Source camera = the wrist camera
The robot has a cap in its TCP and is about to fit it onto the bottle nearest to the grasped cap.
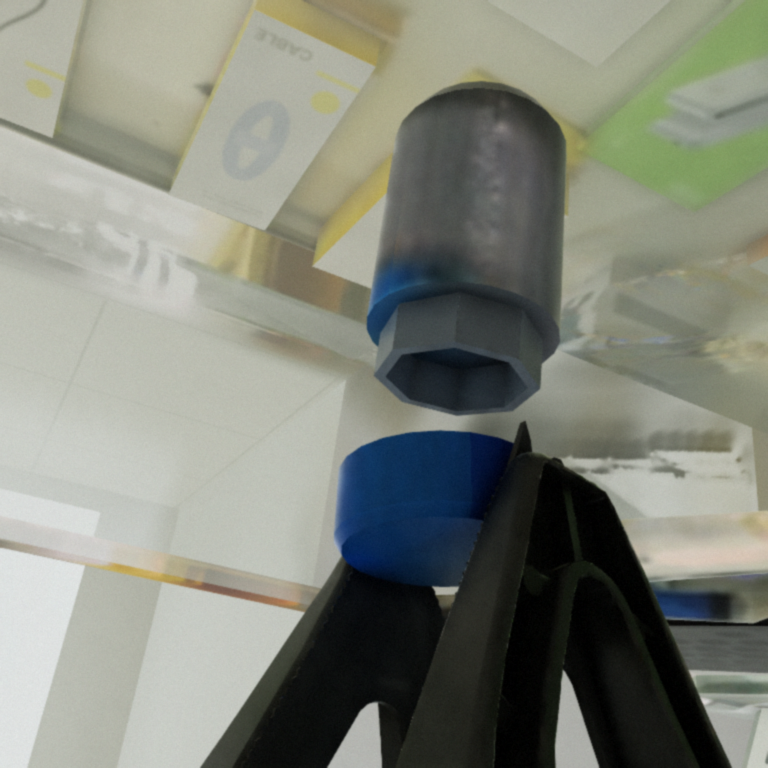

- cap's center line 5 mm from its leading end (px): (441,517)
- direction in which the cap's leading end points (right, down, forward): [0.04, -0.85, 0.52]
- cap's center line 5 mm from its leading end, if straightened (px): (437,518)
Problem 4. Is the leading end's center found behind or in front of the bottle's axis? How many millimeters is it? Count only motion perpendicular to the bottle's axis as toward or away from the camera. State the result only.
behind, 4.9 mm
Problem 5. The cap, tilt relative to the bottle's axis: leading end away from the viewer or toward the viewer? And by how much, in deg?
away, 6 degrees
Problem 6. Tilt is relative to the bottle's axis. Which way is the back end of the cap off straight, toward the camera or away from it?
Toward the camera, by 6°.
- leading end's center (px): (441,479)
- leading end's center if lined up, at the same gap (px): (447,466)
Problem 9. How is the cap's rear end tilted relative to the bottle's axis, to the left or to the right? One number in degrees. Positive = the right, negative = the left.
+5
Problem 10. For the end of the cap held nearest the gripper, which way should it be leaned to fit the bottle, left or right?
left
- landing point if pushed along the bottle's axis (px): (449,398)
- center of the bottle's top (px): (455,382)
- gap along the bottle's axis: 11.2 mm
